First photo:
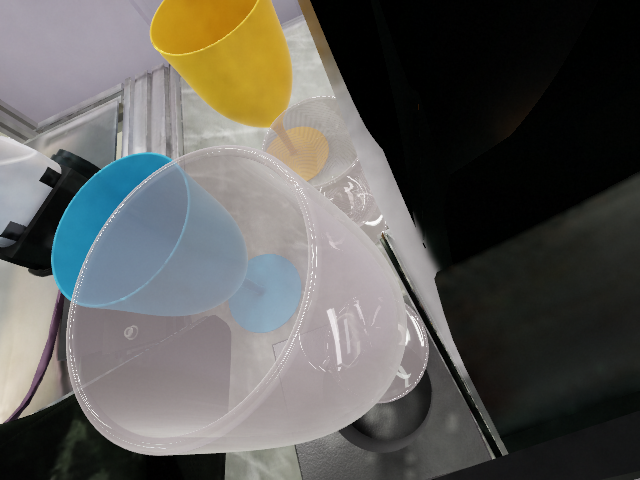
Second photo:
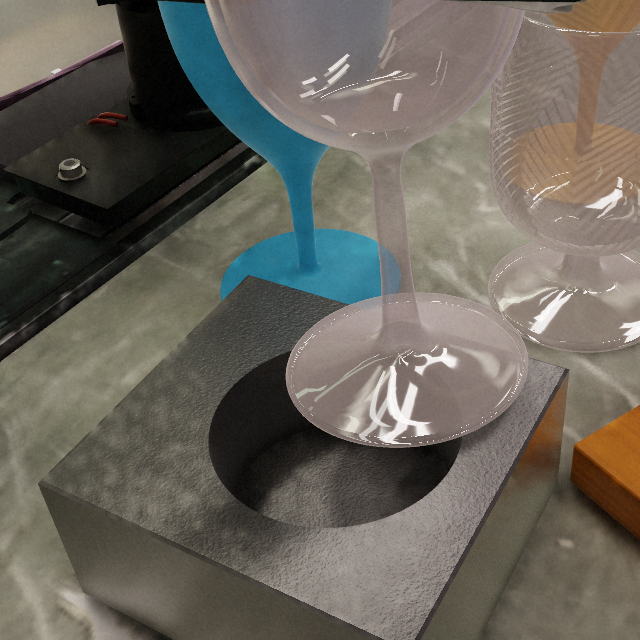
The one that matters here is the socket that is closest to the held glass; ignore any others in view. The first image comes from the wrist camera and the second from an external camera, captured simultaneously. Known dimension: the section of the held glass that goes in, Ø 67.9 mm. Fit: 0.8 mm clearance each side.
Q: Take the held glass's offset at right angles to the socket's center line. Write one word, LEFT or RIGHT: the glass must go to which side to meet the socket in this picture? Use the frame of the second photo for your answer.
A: LEFT
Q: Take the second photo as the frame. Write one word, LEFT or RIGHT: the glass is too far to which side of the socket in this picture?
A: RIGHT
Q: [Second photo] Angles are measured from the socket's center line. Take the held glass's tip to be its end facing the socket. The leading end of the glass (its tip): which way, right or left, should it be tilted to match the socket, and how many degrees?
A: Left, 2°
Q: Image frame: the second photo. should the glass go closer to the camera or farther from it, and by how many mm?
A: closer to the camera, 16.2 mm
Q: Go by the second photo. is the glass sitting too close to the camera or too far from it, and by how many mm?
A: too far from the camera, 16.2 mm
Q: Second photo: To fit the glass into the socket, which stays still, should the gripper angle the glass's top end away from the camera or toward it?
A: Angle the top end 4 degrees toward the camera.
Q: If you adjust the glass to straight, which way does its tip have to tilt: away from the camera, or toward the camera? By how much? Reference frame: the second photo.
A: Away from the camera, 4 degrees
